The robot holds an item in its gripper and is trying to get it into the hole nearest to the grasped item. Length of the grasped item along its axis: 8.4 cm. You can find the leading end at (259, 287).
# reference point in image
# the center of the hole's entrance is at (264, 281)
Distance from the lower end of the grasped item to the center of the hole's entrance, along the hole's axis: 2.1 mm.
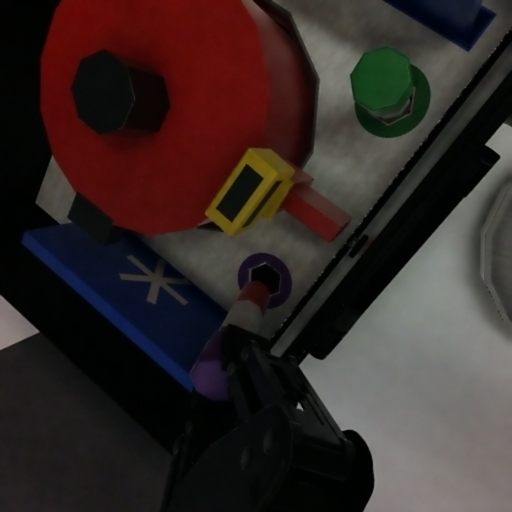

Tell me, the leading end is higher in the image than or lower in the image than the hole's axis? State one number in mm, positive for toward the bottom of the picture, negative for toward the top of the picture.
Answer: 3.1

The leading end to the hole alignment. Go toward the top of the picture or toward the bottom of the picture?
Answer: up

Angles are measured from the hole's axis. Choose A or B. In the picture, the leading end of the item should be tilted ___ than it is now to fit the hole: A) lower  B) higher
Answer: A

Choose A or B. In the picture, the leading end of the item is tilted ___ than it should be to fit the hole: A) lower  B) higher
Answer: B

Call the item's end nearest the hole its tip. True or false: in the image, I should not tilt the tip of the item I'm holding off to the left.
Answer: True

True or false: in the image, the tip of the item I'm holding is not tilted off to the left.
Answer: False

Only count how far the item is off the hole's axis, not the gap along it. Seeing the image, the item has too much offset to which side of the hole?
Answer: The left

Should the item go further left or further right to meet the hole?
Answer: right

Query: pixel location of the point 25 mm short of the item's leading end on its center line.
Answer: (249, 307)

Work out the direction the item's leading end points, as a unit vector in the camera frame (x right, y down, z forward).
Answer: [0.21, -0.35, 0.91]

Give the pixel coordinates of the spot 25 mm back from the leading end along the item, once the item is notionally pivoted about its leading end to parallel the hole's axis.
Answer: (241, 301)

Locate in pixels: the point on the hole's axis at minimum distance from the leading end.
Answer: (262, 282)

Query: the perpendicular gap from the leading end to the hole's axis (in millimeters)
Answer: 3.7 mm
